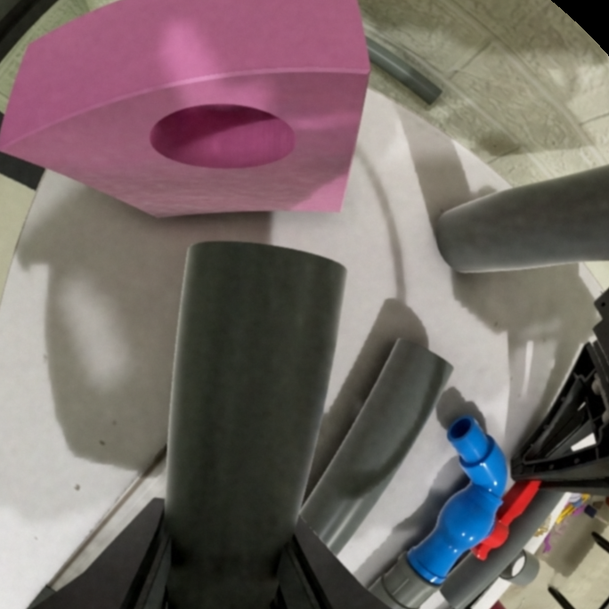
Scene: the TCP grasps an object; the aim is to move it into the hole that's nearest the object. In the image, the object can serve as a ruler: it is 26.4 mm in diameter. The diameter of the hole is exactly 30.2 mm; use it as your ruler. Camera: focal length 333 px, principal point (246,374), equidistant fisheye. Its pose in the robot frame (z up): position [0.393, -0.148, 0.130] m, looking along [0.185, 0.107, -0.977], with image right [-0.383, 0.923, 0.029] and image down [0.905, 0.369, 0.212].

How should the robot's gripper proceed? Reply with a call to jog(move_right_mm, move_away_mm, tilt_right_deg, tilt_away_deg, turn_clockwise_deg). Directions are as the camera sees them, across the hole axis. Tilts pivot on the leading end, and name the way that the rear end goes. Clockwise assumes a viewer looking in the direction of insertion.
jog(-9.0, 10.5, 6, -1, 0)

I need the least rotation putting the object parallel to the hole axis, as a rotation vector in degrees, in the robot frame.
[0, -1, 6]

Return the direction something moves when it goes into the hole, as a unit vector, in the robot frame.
[-0.93, -0.36, 0.00]

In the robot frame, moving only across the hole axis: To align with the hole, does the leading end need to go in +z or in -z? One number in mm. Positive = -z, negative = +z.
10.6

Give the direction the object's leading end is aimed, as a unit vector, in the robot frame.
[-0.97, -0.25, 0.01]
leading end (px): (268,258)
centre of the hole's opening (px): (222,141)
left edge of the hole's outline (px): (151,145)
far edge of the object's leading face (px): (262,266)
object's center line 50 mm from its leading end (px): (229,518)
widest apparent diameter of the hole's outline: 147 px
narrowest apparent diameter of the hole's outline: 64 px
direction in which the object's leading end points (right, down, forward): [0.14, -0.97, -0.22]
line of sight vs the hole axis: 62 degrees
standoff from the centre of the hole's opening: 26.9 mm
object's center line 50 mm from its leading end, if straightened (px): (257,521)
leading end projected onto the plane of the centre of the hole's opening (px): (271,118)
